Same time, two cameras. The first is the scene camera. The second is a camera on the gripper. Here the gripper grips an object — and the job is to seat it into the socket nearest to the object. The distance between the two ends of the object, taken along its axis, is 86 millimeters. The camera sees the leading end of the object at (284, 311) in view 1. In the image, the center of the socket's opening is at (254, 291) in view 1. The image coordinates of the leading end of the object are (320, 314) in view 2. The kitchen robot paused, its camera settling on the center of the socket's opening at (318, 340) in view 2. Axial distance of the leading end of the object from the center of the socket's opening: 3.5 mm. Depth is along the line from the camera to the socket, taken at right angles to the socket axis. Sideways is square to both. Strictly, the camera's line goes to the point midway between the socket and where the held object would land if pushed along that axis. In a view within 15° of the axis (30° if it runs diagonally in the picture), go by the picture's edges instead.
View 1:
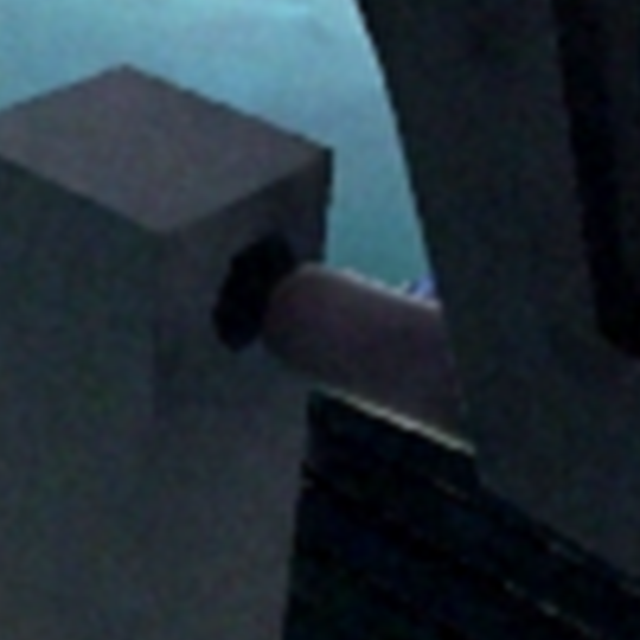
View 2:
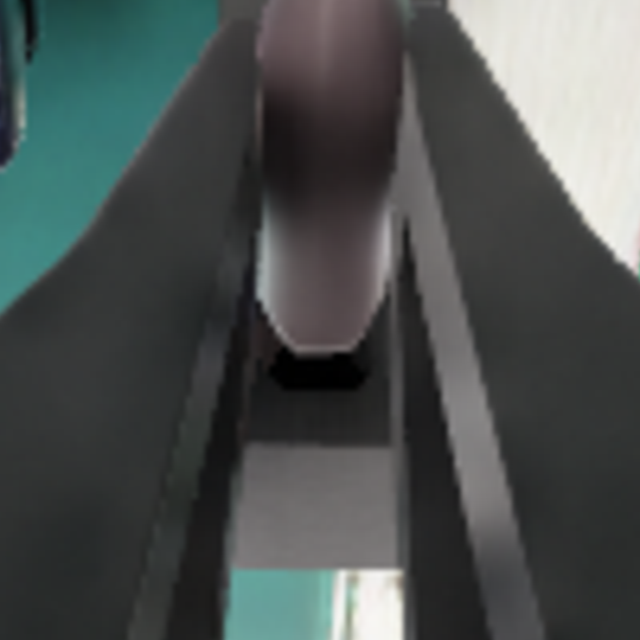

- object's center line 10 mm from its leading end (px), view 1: (379, 348)
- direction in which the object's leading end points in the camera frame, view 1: [-0.72, -0.21, 0.66]
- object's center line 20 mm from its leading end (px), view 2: (327, 196)
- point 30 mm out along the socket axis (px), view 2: (331, 125)
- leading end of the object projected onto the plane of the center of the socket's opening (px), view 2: (319, 335)
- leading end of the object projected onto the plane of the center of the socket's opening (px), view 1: (254, 296)
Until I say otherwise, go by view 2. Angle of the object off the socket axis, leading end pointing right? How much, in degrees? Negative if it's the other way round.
0.0
